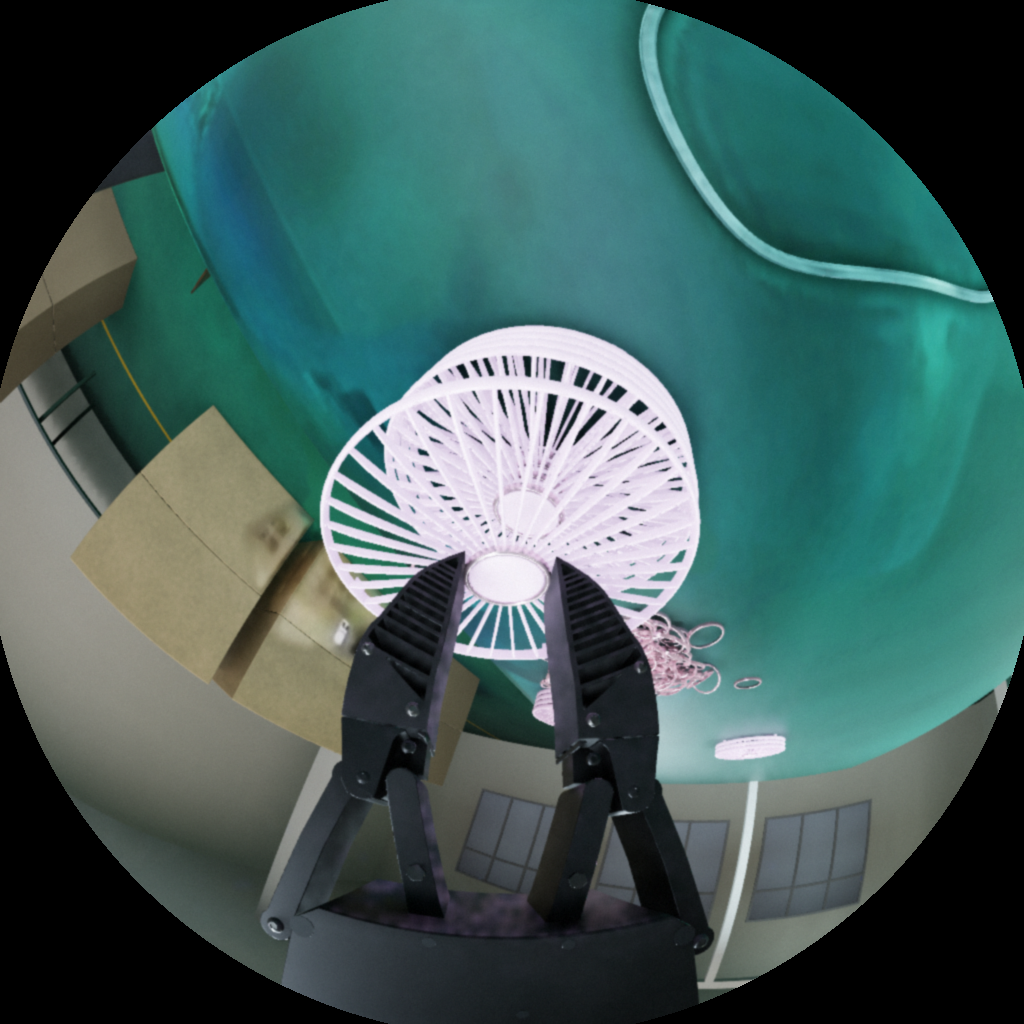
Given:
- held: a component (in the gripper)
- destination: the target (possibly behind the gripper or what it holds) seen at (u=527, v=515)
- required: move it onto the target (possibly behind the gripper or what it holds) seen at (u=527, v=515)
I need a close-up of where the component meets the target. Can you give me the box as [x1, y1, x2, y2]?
[280, 270, 830, 820]
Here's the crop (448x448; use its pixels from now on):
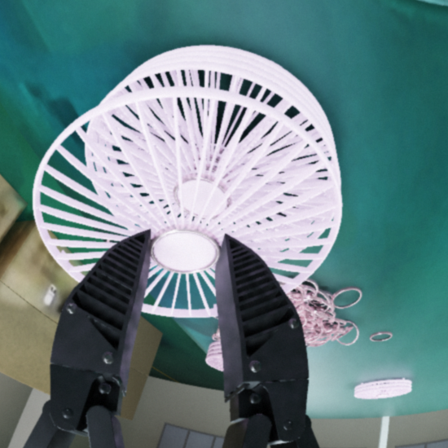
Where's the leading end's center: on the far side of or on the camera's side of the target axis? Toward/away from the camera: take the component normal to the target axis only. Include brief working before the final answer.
Leading end at [185, 233], target at [201, 200]
Gap along the axis ≈ 24.5 mm
Pushed straight on, it lands at [198, 196]
Its miss has a component of 2.2 px towards the camera
Scale that way ≈ 1.3 px/mm
Offset = 2.2 / 1.3 = 1.7 mm
=> Camera's side
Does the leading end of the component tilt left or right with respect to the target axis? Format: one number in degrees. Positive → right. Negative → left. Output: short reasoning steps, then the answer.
Leading end at [185, 233]
10 mm back along its center line: [184, 250]
If it were straight, that would be at [179, 251]
The difference has a component of 4.7 px right
At about 2.27 px/mm, that's 4.7 / 2.27 = 2.1 mm
Its tail end leans asin(2.1 / 10) = 12° that way, so its leading end points left
=> -12
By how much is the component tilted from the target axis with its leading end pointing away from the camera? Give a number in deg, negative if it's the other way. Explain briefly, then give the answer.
Leading end at [185, 233]
10 mm back along its center line: [184, 250]
If it were straight, that would be at [179, 251]
The difference has a component of 1.7 px towards the camera
At about 1.18 px/mm, that's 1.7 / 1.18 = 1.4 mm
Its tail end leans asin(1.4 / 10) = 8° that way, so its leading end points away from the camera
=> 8
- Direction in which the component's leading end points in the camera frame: [0.03, -0.65, 0.76]
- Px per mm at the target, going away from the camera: 1.3
